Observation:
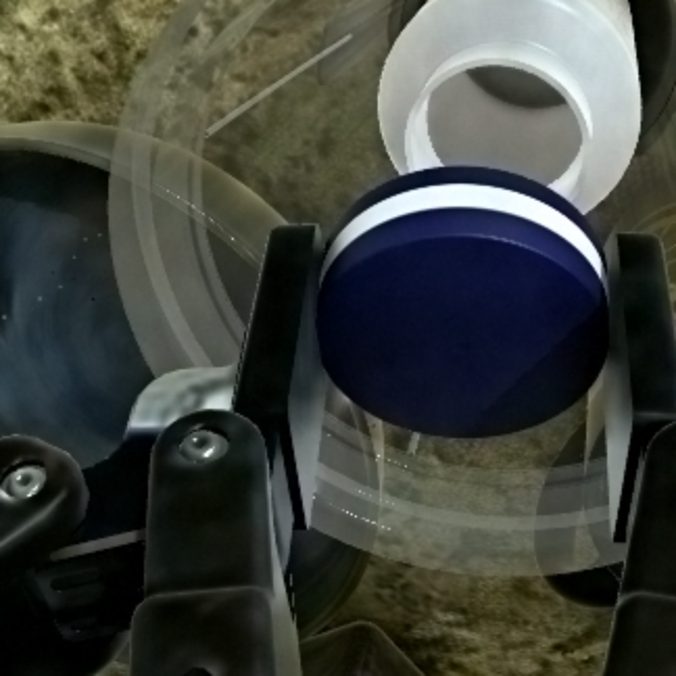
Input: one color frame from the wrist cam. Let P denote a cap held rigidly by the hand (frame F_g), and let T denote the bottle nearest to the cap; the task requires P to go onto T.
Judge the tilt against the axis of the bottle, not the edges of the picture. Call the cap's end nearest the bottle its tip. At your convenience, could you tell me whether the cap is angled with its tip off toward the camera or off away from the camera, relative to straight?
Toward

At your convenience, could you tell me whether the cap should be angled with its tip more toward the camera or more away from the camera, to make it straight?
Away

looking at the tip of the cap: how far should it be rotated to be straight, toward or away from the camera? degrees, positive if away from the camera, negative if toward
+14°

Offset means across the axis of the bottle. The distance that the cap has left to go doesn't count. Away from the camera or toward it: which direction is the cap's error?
Away from the camera.

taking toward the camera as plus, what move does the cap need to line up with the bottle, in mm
+7 mm

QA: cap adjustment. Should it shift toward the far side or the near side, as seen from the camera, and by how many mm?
Near side, 7 mm

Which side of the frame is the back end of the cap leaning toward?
Right

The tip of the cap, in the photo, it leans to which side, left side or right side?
left

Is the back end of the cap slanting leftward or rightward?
It slants rightward.
